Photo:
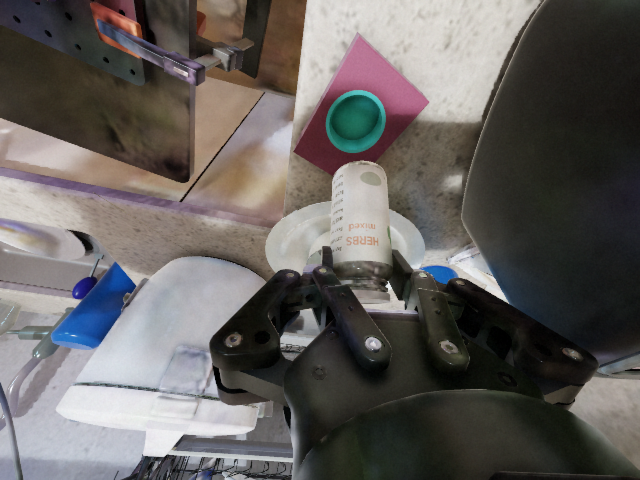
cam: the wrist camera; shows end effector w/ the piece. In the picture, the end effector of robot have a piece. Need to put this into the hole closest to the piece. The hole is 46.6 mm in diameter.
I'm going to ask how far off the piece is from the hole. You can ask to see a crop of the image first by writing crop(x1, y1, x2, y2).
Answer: crop(100, 40, 460, 400)
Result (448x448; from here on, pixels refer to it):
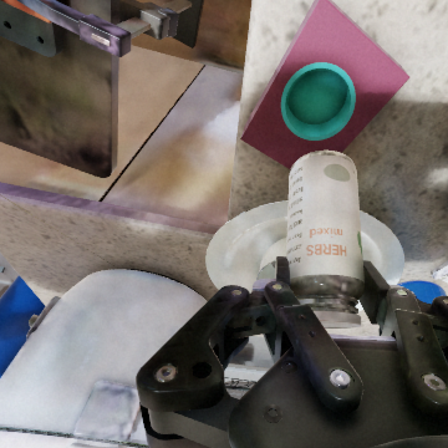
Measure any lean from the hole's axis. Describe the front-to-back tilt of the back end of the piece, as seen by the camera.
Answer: Leaning away from the camera
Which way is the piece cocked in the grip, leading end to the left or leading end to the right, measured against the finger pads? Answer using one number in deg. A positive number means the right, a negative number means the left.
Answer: 0
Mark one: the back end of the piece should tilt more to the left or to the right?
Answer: right
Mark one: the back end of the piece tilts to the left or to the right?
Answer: left
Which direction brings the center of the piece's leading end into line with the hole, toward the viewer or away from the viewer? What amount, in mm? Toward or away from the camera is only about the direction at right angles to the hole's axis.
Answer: Toward, 28.3 mm
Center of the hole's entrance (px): [317, 105]
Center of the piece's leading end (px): [322, 170]
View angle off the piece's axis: 53 degrees
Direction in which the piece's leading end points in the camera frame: [0.05, -0.93, 0.36]
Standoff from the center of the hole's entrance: 39.9 mm
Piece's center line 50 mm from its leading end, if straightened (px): [326, 218]
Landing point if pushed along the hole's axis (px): [319, 142]
